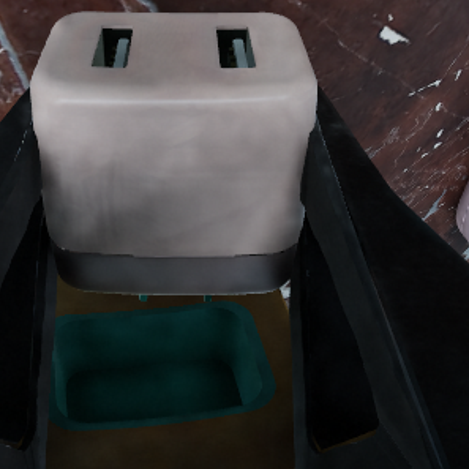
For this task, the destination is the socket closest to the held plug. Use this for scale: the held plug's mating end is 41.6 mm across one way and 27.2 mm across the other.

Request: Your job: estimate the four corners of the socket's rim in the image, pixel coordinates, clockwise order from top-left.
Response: (53, 320), (236, 303), (268, 400), (57, 424)

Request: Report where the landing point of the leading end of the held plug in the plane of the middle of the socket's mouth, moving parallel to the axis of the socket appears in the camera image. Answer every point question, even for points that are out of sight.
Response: (174, 337)

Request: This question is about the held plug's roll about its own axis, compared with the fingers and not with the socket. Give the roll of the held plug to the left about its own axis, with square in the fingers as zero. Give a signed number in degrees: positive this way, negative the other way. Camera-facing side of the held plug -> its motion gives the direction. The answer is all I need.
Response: -1

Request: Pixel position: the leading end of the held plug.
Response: (175, 293)

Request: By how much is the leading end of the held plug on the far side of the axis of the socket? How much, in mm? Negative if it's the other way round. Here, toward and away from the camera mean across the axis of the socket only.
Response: +7.4

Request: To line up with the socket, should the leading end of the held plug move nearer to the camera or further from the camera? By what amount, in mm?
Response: 7.4 mm nearer

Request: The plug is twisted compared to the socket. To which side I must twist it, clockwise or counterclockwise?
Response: Counterclockwise

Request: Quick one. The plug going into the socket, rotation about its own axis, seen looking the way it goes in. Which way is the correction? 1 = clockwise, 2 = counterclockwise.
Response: 2

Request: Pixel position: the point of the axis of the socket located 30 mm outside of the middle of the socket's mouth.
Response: (154, 288)

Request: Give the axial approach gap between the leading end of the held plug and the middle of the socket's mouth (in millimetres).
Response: 18.5

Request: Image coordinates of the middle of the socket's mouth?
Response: (154, 363)

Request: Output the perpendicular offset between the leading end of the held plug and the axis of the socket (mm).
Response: 8.5
